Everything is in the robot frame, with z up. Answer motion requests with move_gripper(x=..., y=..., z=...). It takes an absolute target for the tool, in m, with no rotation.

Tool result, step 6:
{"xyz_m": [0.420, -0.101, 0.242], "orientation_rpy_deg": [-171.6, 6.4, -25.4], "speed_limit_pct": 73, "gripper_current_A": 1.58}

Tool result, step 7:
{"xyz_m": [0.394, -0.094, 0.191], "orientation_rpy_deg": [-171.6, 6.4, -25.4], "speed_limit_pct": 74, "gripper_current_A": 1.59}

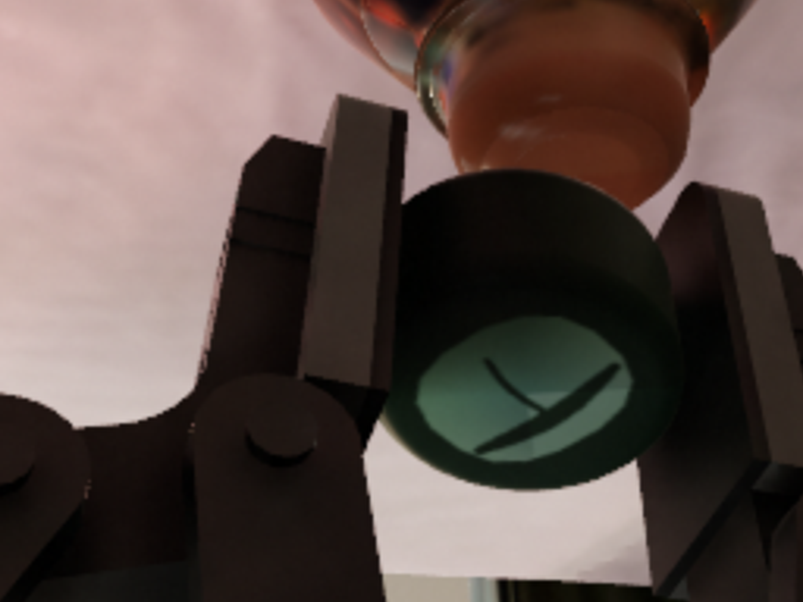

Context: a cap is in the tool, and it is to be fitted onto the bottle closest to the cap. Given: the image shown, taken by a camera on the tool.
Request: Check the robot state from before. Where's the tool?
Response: [0.394, -0.094, 0.191]

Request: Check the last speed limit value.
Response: 74%

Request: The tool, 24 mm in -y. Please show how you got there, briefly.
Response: Now at [0.394, -0.094, 0.191]
Move by [0.000, -0.024, 0.000]
x: 0.394 + 0.000 = 0.394
y: -0.094 - 0.024 = -0.118
z: 0.191 + 0.000 = 0.191
So: move_gripper(x=0.394, y=-0.118, z=0.191)

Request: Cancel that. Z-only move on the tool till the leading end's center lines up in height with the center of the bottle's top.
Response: move_gripper(x=0.394, y=-0.094, z=0.179)
